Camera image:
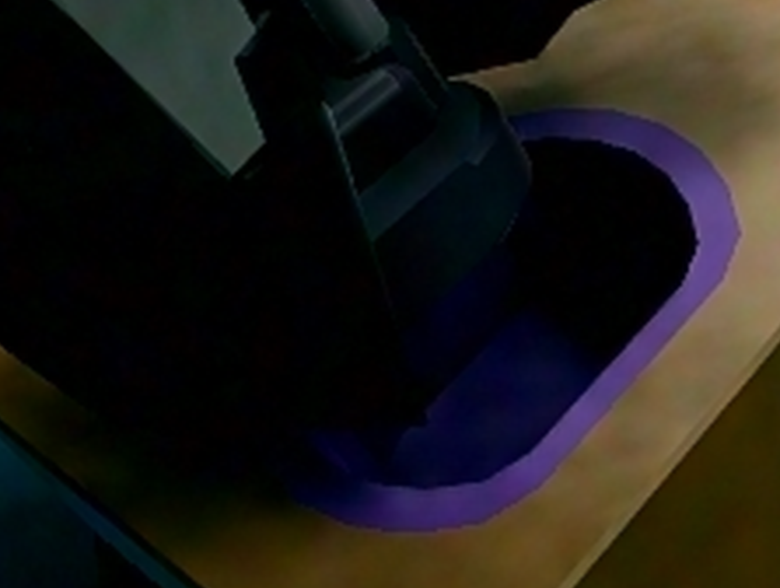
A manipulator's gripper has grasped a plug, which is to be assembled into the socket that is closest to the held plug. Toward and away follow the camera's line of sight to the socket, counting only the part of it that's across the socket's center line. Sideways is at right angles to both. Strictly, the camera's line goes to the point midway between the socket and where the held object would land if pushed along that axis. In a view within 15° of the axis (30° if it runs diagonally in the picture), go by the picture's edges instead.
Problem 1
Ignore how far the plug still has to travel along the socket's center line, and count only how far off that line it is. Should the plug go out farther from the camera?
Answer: No

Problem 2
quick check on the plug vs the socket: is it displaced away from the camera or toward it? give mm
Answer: away from the camera, 7 mm

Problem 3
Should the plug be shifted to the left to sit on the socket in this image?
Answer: No

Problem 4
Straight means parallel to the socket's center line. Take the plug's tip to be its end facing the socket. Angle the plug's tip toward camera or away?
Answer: away

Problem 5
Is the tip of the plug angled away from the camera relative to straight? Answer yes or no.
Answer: no
